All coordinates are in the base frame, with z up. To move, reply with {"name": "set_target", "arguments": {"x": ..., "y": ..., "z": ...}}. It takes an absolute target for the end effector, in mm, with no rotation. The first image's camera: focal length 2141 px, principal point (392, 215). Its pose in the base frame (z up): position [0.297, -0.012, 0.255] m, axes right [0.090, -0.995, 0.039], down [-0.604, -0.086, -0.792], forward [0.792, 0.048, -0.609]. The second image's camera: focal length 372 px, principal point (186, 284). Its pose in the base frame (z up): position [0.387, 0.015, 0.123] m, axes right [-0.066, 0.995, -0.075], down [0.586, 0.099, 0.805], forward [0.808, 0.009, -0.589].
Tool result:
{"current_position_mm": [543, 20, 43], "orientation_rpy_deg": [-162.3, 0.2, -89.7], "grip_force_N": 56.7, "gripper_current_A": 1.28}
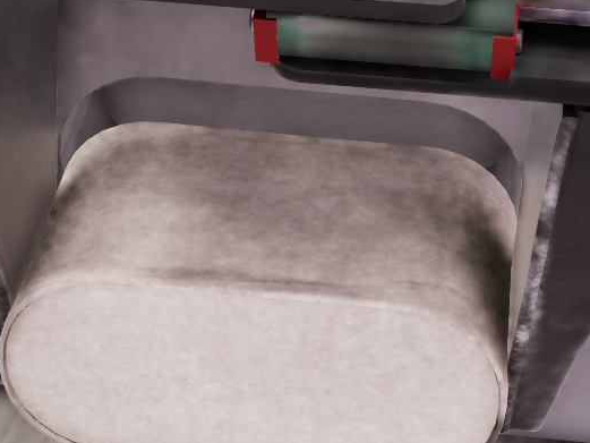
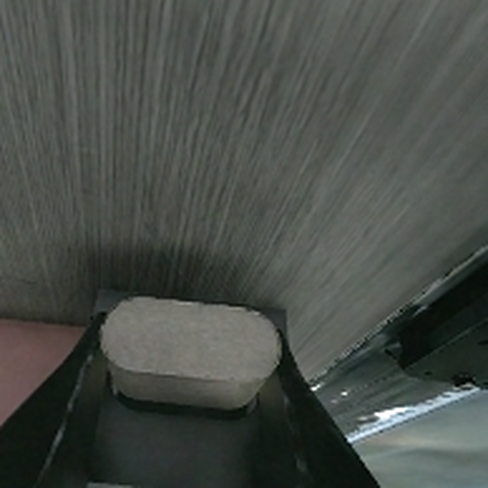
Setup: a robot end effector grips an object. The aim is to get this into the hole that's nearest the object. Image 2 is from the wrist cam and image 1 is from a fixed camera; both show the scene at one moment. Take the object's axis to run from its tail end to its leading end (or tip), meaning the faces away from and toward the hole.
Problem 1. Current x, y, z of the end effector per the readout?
[543, 20, 43]
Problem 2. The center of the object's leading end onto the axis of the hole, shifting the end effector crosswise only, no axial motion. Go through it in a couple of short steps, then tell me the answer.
Now at [543, 20, 43]
Move by [0, 1, 2]
x: 543 + 0 = 543
y: 20 + 1 = 21
z: 43 + 2 = 45
Answer: {"name": "set_target", "arguments": {"x": 543, "y": 21, "z": 45}}
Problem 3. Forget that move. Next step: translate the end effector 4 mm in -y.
{"name": "set_target", "arguments": {"x": 543, "y": 16, "z": 43}}
